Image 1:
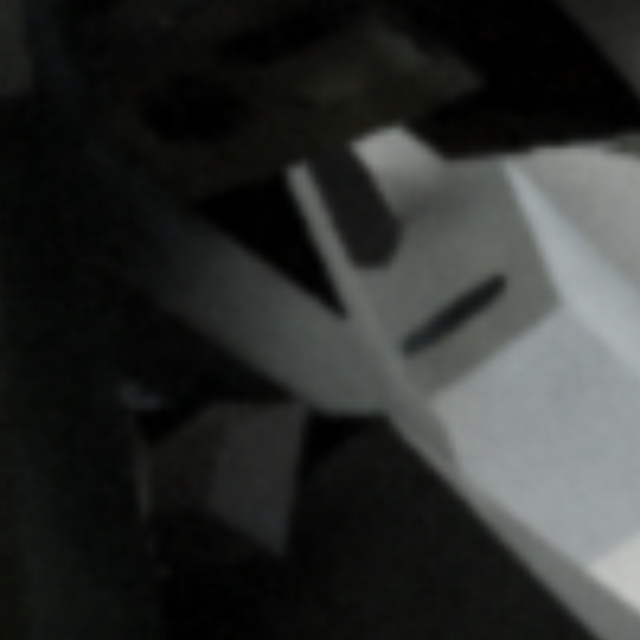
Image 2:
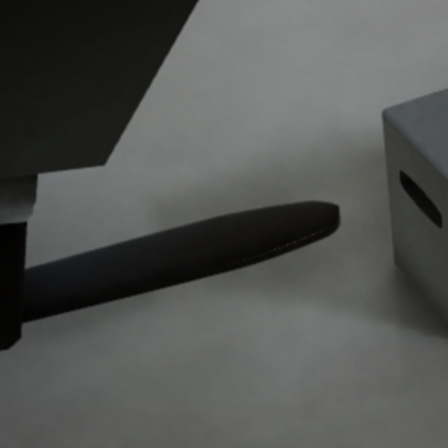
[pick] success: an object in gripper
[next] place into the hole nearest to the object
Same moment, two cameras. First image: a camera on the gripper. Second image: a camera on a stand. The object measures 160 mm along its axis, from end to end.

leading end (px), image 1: (385, 258)
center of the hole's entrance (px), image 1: (452, 316)
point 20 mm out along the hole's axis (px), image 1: (341, 216)
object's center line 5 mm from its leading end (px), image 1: (358, 232)
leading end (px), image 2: (339, 212)
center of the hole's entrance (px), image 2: (420, 199)
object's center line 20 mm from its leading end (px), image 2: (217, 245)
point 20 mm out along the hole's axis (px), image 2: (304, 239)
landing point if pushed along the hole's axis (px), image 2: (418, 185)
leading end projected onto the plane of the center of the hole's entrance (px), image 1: (461, 325)

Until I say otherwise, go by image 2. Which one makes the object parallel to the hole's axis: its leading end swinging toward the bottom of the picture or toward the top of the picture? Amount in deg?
3.7 degrees up

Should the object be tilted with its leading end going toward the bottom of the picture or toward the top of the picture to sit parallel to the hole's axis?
up

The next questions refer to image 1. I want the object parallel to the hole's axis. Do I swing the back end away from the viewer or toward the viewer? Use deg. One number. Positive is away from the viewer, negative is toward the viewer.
+3.6
